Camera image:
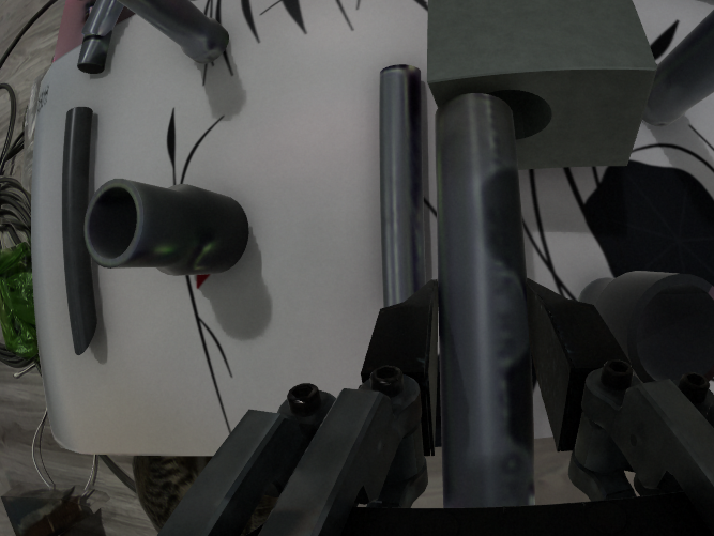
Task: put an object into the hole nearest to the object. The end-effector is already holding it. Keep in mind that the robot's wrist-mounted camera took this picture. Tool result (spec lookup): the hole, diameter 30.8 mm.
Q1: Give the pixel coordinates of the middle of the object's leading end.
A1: (473,117)

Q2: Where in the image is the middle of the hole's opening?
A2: (507,117)

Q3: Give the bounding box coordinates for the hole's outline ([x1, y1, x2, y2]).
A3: [463, 89, 551, 140]

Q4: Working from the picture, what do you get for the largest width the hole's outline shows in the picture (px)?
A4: 89 px

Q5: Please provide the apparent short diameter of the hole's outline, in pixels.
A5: 50 px

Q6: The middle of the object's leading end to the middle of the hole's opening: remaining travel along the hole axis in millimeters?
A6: 2.6 mm

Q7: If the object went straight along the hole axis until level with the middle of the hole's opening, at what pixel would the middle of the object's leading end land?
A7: (473,111)

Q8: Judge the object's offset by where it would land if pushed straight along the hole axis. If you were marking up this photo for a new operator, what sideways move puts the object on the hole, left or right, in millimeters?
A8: Right, 11.6 mm

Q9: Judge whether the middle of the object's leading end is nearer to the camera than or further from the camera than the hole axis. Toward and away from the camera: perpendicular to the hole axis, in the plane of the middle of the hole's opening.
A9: Nearer

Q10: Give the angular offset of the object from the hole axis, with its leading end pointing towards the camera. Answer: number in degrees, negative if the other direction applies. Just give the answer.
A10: -1

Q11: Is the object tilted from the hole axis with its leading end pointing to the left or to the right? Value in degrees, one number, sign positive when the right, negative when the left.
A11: 0

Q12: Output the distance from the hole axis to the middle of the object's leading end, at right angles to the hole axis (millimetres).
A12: 12.5 mm
